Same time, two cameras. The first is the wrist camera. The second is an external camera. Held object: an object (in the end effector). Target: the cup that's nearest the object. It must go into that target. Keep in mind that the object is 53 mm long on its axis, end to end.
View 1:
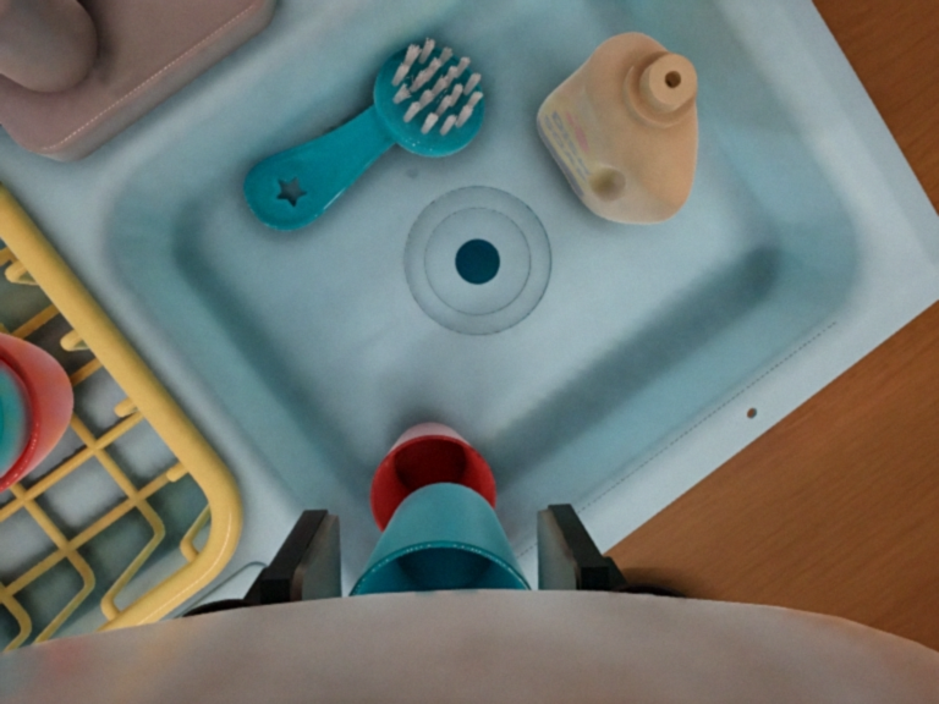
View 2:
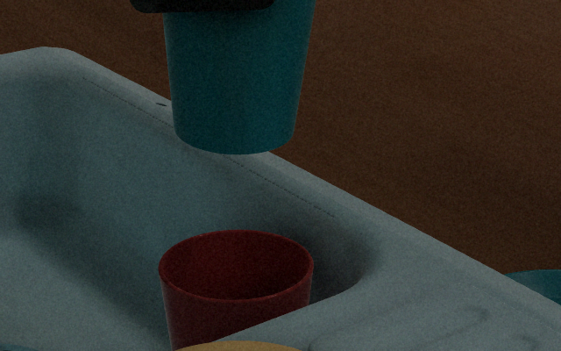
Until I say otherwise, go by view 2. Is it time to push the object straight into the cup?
No. Tilt the object's rear end 2.8 degrees left and 3.2 degrees away from the camera, pivoting on its leading end. Then guide it straight in.
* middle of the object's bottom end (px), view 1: (444, 536)
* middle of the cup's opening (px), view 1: (433, 497)
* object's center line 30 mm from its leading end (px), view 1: (443, 586)
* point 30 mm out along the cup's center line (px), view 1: (436, 526)
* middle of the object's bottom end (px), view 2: (234, 128)
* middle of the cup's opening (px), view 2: (236, 263)
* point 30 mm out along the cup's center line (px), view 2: (233, 160)
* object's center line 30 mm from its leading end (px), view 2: (237, 18)
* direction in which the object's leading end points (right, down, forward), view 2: [-0.05, 0.89, 0.45]
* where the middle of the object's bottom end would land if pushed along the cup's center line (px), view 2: (236, 259)
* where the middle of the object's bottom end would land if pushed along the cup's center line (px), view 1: (439, 497)

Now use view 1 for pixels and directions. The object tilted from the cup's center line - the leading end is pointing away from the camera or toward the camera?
toward

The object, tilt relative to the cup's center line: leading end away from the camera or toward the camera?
toward
